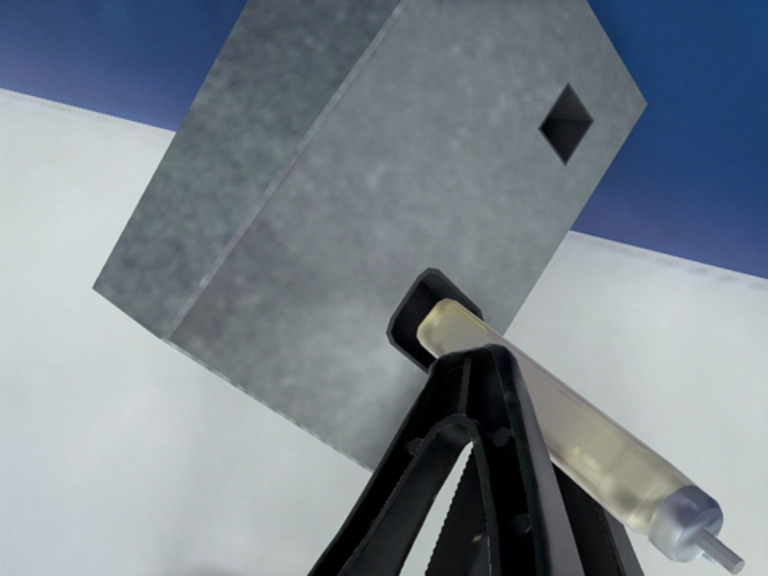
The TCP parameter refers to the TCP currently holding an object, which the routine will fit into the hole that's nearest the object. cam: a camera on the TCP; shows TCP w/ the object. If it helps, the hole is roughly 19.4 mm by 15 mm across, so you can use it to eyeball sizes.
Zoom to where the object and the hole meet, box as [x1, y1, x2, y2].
[250, 70, 710, 530]
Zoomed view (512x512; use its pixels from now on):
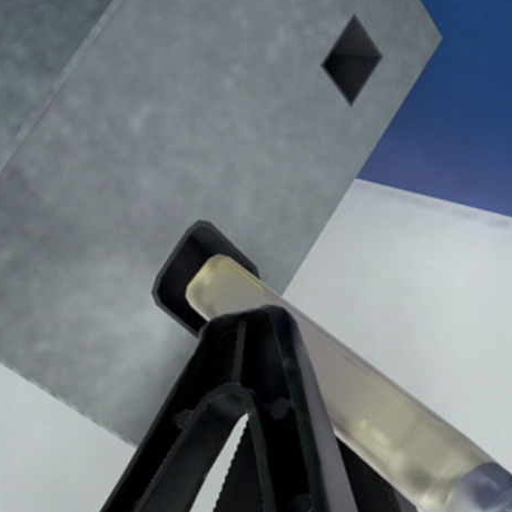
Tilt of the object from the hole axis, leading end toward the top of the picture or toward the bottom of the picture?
Up
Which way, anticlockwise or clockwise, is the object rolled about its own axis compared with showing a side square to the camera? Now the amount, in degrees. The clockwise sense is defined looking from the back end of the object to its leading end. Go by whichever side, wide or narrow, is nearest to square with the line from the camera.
1° anticlockwise
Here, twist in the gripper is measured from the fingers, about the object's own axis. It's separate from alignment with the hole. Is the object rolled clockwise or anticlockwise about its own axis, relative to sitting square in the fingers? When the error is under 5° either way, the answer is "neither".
neither
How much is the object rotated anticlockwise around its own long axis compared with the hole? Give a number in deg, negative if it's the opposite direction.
3
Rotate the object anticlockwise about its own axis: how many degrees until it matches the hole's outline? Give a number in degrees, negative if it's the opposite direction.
-3
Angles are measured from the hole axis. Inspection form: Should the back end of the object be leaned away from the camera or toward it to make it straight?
The back end should be leaned 2° away from the camera.
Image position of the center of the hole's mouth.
(208, 285)
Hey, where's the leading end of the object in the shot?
(219, 288)
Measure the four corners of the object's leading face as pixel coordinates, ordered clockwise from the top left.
(212, 246), (260, 284), (226, 327), (176, 291)
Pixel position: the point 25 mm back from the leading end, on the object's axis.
(312, 364)
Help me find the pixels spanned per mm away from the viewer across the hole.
4.3
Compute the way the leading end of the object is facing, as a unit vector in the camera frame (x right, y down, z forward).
[-0.47, -0.40, 0.79]
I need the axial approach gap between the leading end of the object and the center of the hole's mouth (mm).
2.8
